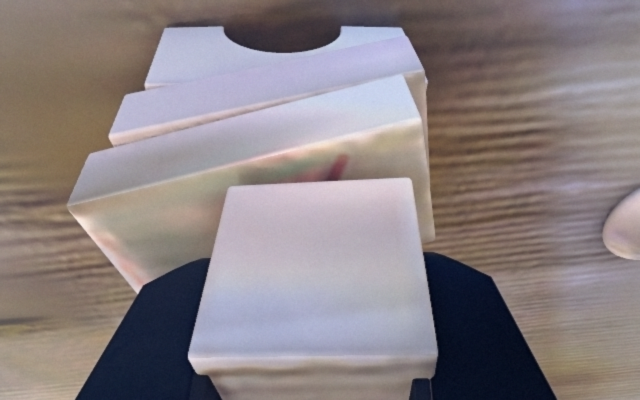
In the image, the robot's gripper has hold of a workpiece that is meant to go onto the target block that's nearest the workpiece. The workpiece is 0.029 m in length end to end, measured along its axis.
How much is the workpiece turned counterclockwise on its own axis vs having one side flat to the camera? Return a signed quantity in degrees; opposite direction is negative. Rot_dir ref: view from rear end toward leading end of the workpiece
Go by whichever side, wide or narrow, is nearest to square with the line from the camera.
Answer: 6
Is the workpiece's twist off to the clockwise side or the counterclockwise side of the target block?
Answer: clockwise
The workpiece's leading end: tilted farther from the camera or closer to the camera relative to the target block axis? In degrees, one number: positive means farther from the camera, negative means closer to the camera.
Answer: -2
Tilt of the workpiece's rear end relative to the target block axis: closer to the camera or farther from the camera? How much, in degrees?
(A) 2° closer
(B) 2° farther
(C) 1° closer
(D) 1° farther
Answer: B
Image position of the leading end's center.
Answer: (325, 239)
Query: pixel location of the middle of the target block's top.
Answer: (264, 226)
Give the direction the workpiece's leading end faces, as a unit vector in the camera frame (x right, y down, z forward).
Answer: [0.03, -0.70, 0.71]
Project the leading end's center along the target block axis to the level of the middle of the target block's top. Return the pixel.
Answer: (323, 223)
